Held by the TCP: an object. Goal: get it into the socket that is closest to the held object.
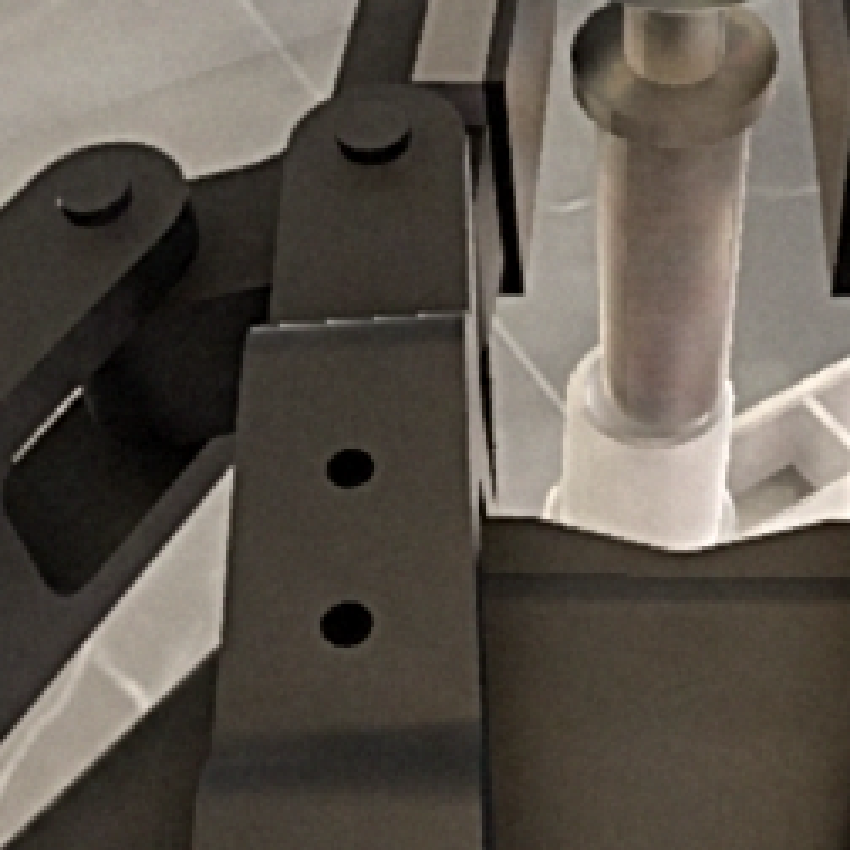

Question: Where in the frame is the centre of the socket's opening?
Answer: [650, 388]

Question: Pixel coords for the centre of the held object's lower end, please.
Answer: [664, 386]

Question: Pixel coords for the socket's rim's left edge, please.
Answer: [587, 383]

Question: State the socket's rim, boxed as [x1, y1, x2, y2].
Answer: [587, 342, 713, 437]

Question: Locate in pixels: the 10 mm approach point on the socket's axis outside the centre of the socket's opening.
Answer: [655, 331]

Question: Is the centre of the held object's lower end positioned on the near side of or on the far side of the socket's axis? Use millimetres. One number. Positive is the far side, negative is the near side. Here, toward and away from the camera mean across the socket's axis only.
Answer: -1.6

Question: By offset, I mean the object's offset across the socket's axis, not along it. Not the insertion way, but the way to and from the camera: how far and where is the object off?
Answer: 1.6 mm too close to the camera

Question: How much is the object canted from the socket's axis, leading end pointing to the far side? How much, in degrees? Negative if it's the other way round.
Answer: 7

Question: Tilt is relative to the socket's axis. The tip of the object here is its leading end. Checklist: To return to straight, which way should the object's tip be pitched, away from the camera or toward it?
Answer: The tip should be pitched 7° toward the camera.
